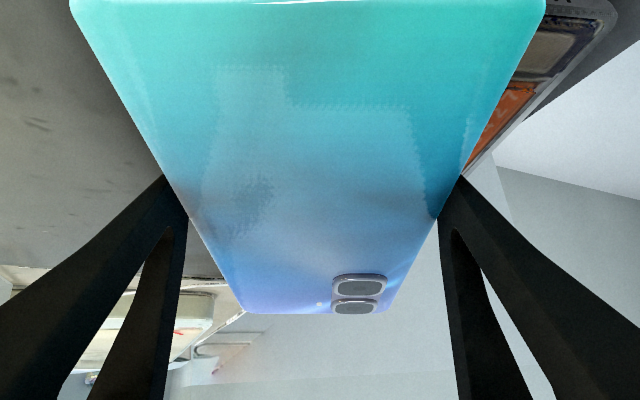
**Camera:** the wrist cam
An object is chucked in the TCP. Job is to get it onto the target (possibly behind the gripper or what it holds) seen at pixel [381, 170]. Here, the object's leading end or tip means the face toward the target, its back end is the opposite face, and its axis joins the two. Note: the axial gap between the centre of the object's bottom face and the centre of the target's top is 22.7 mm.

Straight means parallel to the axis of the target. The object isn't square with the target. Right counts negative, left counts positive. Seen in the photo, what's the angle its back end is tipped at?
3°

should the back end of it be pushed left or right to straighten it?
right

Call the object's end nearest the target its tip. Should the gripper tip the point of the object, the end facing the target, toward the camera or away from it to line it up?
Toward the camera

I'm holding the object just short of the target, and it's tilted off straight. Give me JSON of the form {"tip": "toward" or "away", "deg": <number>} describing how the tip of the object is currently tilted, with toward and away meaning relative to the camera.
{"tip": "away", "deg": 7}

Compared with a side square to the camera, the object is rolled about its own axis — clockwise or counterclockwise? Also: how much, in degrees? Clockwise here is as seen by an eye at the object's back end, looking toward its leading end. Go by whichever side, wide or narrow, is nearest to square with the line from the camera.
1° counterclockwise

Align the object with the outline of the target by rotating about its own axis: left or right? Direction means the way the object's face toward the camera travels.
right

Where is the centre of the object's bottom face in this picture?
(313, 237)

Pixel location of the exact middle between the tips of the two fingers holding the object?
(313, 185)

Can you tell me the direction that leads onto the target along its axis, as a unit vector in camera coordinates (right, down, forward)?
[-0.06, -0.90, 0.44]

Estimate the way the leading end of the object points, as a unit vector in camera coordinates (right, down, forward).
[0.00, -0.85, 0.53]
